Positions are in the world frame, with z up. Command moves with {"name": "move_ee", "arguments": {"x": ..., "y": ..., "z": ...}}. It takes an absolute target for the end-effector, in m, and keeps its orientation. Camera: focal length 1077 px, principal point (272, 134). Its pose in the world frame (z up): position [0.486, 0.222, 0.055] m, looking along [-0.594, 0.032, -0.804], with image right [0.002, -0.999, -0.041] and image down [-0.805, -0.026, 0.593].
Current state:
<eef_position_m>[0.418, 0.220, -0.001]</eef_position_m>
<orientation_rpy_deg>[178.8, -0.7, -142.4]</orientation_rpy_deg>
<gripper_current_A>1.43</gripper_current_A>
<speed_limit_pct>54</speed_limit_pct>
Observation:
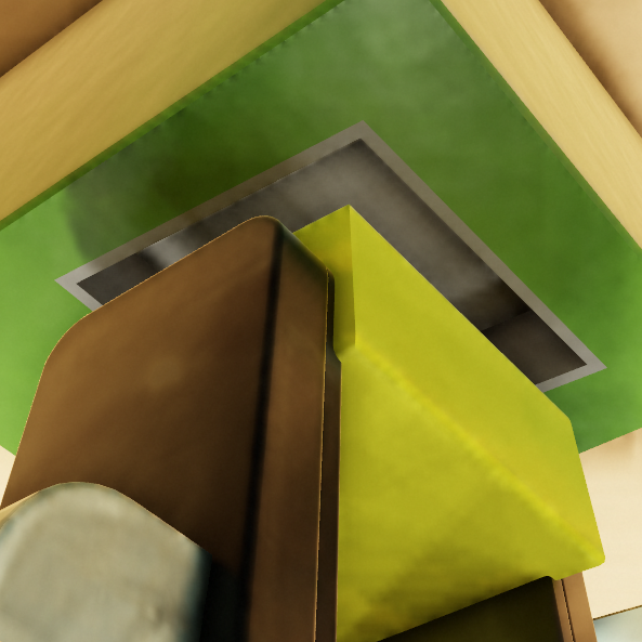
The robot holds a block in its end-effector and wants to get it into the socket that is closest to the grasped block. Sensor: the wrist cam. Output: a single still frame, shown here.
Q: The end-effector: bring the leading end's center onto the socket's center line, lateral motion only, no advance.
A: {"name": "move_ee", "arguments": {"x": 0.418, "y": 0.219, "z": -0.001}}
